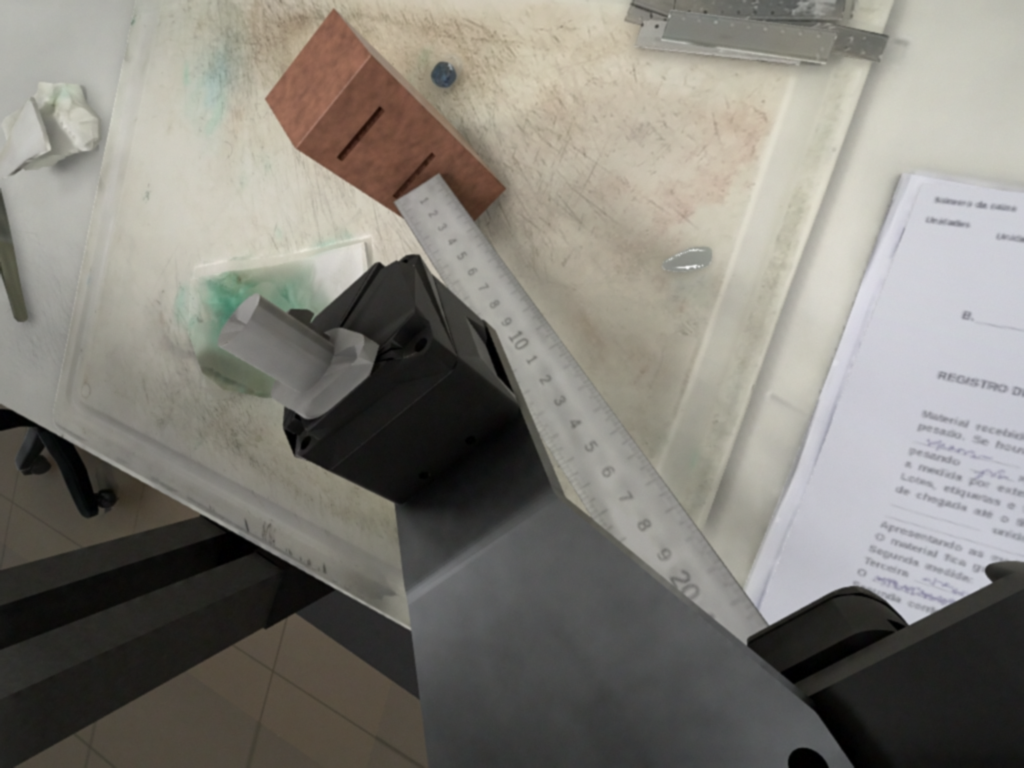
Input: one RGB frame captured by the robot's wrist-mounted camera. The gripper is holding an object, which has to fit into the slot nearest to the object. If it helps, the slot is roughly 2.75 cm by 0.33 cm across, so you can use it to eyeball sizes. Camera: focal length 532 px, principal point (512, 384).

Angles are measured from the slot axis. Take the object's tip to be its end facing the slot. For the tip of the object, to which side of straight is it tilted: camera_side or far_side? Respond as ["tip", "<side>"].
["tip", "far_side"]
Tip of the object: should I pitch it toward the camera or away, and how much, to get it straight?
Toward, 5°
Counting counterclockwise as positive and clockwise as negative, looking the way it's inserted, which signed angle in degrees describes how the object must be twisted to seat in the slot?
18°
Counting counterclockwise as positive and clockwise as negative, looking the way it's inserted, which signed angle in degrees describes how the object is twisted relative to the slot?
-18°
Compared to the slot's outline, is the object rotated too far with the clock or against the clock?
with
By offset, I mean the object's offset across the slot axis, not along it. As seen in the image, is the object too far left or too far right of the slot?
Too far left
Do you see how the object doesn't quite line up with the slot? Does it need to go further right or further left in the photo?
It needs to go further right.
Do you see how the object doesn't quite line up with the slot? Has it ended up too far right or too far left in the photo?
It's ended up too far left.
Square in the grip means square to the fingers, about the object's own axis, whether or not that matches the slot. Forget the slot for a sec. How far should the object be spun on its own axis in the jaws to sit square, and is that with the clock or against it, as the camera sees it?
15 degrees against the clock
